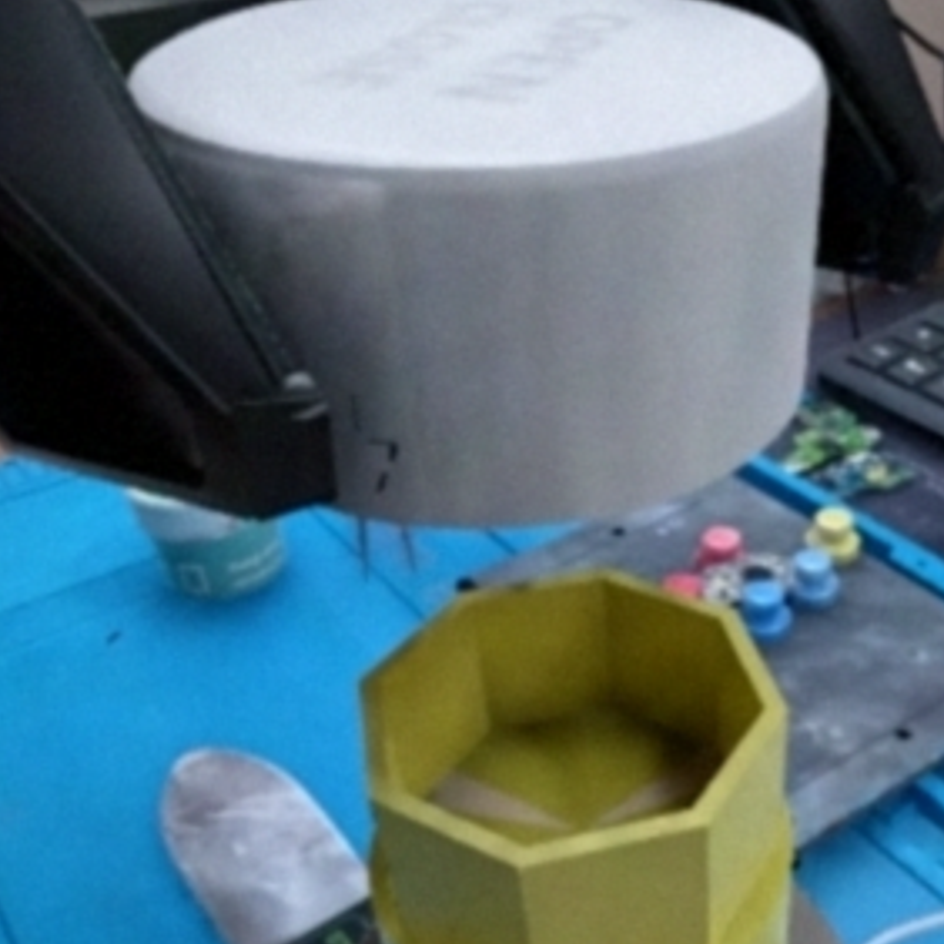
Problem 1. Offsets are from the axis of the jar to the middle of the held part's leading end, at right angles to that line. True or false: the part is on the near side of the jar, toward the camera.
False
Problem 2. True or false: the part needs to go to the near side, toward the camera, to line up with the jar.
True
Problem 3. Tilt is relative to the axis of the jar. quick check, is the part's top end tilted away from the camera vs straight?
no
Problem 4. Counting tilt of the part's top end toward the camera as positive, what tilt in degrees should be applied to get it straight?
-1.9°
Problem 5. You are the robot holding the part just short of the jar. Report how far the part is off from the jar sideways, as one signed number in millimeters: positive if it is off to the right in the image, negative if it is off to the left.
-1 mm
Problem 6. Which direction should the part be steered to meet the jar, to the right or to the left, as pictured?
It should be steered to the right.
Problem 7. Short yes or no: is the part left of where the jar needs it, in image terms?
Yes
